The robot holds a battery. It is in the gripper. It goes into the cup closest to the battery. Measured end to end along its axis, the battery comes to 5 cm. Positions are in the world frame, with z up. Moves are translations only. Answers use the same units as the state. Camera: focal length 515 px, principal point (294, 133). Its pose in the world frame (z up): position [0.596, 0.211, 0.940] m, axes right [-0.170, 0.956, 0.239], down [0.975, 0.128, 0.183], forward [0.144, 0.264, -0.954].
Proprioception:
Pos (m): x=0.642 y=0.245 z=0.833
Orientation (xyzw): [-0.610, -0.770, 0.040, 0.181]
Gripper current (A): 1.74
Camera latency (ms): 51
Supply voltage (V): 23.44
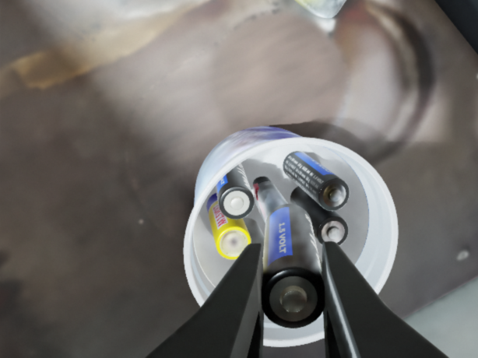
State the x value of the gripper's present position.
0.642

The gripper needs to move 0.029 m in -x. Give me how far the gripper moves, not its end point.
x=-0.029 y=0.000 z=0.000

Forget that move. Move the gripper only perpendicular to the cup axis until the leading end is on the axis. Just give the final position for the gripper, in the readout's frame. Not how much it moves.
x=0.659 y=0.258 z=0.833
